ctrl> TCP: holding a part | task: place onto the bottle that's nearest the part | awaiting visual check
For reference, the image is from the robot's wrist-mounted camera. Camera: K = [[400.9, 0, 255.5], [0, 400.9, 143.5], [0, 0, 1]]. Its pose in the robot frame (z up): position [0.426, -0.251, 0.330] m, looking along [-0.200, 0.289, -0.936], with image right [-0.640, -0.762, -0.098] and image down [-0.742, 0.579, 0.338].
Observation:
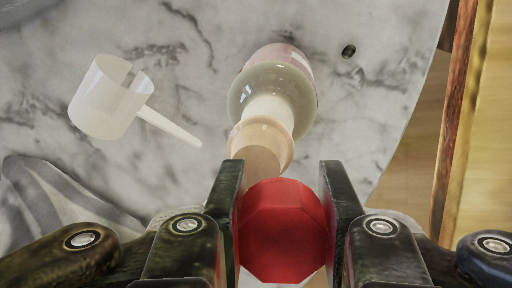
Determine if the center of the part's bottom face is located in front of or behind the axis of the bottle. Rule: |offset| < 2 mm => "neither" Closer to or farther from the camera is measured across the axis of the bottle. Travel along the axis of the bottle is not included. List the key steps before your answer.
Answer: Leading end at [280, 214], bottle at [255, 168]
Gap along the axis ≈ 27.7 mm
Pushed straight on, it lands at [283, 174]
Its miss has a component of 0.9 px away from the viewer
Scale that way ≈ 2.65 px/mm
Offset = 0.9 / 2.65 = 0.3 mm
Answer: neither
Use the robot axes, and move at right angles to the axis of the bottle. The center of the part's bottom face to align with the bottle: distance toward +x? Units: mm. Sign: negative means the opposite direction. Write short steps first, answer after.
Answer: Move to the right ≈ -10.0 mm, along [-0.74, -0.67, 0.00]
Move away from the viewer ≈ -0.3 mm, along [-0.67, 0.74, 0.00]
x: -10.0 × -0.74 + -0.3 × -0.67 = 7.6 mm
Answer: 7.6
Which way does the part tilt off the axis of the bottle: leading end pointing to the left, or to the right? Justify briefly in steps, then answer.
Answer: Leading end at [280, 214]
10 mm back along its center line: [280, 235]
If it were straight, that would be at [278, 234]
The difference has a component of 2.4 px to the right
At about 3.89 px/mm, that's 2.4 / 3.89 = 0.6 mm
Its tail end leans asin(0.6 / 10) = 3° that way, so its leading end points to the left
Answer: Left
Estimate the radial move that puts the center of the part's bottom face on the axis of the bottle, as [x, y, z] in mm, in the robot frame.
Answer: [7.7, 6.4, 0.0]
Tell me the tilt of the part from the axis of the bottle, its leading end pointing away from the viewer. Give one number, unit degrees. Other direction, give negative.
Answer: -2
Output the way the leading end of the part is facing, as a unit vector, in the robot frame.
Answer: [0.07, 0.01, -1.00]
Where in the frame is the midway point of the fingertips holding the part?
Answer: [280, 188]
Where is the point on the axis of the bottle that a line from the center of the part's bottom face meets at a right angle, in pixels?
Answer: [245, 207]
